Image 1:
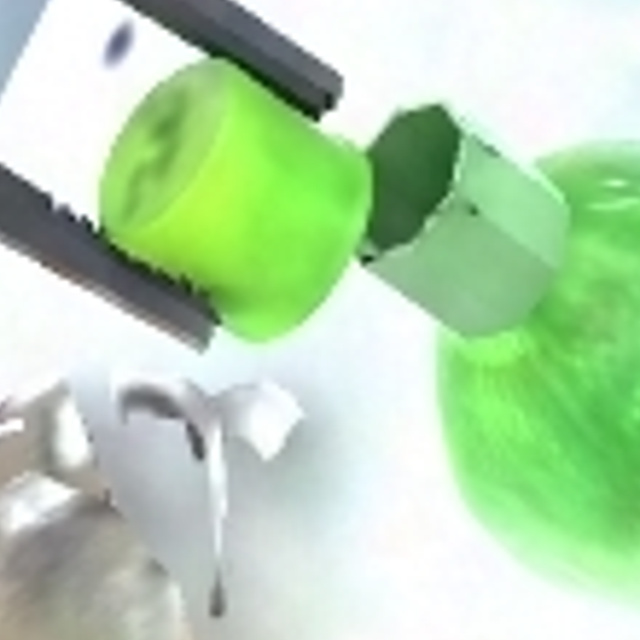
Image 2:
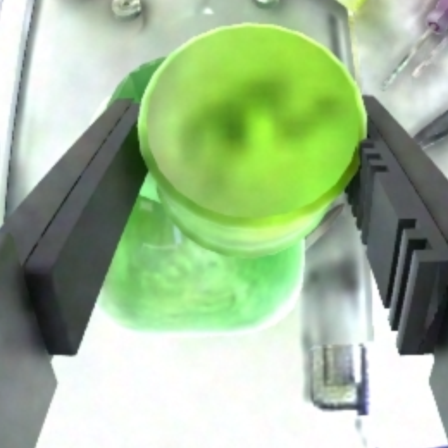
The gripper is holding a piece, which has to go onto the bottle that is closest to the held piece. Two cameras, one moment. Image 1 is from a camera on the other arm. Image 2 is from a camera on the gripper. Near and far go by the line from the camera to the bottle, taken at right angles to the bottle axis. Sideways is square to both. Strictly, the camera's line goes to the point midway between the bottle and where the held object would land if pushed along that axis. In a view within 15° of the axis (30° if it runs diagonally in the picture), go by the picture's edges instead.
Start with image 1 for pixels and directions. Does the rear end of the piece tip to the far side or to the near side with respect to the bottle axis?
far side

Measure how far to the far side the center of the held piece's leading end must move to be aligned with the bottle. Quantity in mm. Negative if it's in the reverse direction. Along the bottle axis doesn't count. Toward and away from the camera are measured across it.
-11.5

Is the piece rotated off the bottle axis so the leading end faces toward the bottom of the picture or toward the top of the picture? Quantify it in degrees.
3 deg down

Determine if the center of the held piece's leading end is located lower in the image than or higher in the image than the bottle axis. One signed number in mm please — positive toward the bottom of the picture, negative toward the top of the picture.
18.4
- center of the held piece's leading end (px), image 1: (296, 242)
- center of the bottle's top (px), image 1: (401, 178)
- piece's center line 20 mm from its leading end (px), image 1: (222, 180)
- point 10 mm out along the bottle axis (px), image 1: (364, 150)
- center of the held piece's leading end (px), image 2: (245, 168)
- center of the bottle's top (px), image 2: (171, 111)
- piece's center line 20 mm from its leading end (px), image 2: (242, 134)
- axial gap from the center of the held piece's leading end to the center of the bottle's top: 3.9 mm
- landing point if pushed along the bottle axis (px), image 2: (244, 174)
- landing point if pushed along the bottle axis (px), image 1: (311, 252)
